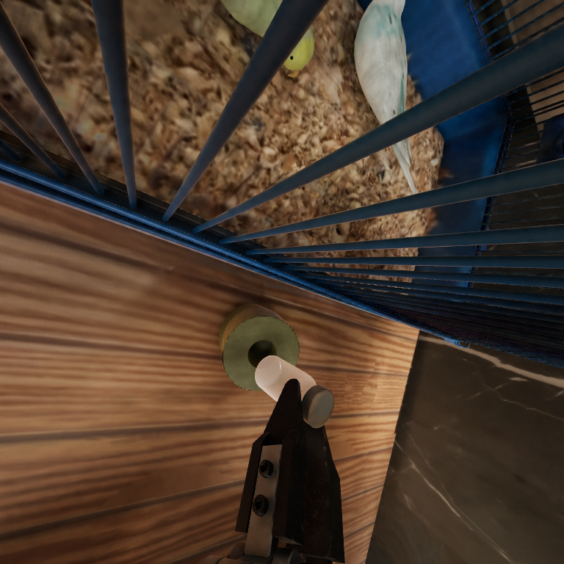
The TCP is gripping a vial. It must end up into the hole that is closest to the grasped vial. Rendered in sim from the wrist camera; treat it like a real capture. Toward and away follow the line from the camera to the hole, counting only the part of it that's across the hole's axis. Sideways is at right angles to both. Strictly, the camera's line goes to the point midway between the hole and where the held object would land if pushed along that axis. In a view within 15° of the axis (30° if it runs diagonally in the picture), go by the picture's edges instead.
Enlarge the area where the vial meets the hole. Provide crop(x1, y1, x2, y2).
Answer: crop(190, 290, 340, 440)
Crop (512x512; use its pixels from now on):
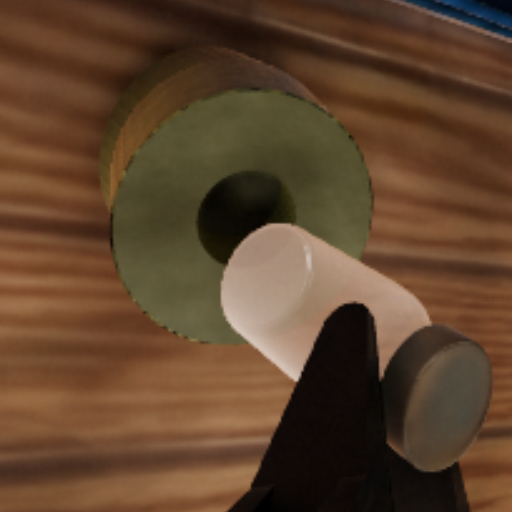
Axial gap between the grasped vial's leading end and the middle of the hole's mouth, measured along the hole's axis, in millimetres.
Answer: 31.2 mm
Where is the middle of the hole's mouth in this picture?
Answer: (247, 219)
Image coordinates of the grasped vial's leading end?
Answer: (266, 276)
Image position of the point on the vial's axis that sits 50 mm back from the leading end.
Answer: (443, 400)
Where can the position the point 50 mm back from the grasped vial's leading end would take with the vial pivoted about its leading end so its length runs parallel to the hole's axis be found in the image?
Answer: (334, 446)
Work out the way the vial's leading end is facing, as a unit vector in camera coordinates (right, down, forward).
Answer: [-0.59, -0.06, 0.80]
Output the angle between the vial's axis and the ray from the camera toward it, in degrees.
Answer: 41°
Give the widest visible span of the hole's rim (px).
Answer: 103 px
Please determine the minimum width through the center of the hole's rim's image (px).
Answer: 93 px
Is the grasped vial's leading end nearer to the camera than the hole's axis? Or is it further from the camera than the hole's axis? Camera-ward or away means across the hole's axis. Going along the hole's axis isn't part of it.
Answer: nearer
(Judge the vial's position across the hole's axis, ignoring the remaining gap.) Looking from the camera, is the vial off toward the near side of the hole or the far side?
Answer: Near side
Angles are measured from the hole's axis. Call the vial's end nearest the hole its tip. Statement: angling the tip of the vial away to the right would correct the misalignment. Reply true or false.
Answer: true
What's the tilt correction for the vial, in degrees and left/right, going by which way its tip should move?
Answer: 21° right
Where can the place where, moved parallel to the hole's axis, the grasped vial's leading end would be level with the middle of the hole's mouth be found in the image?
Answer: (242, 214)
